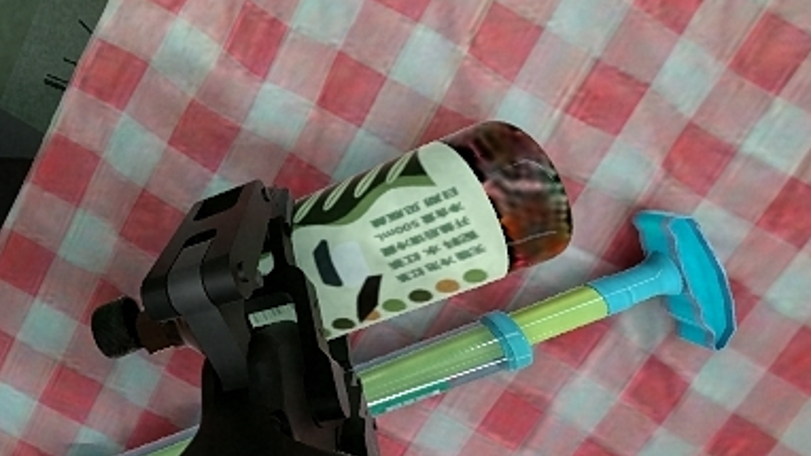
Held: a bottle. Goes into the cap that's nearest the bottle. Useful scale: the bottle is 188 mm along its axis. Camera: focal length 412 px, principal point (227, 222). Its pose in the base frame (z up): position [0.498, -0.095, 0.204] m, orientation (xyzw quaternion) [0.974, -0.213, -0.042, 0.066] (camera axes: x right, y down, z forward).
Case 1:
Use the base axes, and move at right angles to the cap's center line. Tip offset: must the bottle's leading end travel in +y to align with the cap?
yes
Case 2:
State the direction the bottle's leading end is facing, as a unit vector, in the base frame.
[-1.00, 0.01, -0.07]
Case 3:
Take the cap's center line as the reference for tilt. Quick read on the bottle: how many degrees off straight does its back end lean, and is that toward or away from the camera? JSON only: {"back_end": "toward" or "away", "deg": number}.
{"back_end": "toward", "deg": 4}
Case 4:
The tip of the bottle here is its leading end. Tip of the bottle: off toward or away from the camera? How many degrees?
Away, 4°
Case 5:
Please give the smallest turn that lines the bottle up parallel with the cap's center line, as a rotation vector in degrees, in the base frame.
[0, 4, 0]
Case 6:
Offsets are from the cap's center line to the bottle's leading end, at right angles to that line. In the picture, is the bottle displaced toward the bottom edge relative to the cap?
Yes
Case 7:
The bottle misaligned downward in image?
Yes
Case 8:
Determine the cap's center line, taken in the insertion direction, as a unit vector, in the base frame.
[-1.00, 0.00, 0.00]
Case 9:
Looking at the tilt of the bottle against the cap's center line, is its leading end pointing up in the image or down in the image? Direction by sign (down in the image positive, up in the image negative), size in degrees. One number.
-1
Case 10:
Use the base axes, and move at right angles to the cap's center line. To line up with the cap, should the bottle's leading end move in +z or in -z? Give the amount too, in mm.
Hard to tell from this view: somewhere between 2 mm -z and 8 mm +z. I'd look again from closer, or from another side.
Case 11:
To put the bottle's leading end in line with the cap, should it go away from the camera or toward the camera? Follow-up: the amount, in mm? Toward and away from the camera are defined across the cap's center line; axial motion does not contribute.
Unclear from this view: probably between 6 mm toward and 6 mm away. I'd look again from closer, or from another side.
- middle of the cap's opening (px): (134, 321)
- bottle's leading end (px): (147, 332)
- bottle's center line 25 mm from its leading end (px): (190, 315)
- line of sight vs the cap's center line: 67 degrees
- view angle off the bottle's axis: 64 degrees
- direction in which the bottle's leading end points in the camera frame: [-0.90, 0.39, 0.18]
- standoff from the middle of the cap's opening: 3 mm
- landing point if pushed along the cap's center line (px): (142, 335)
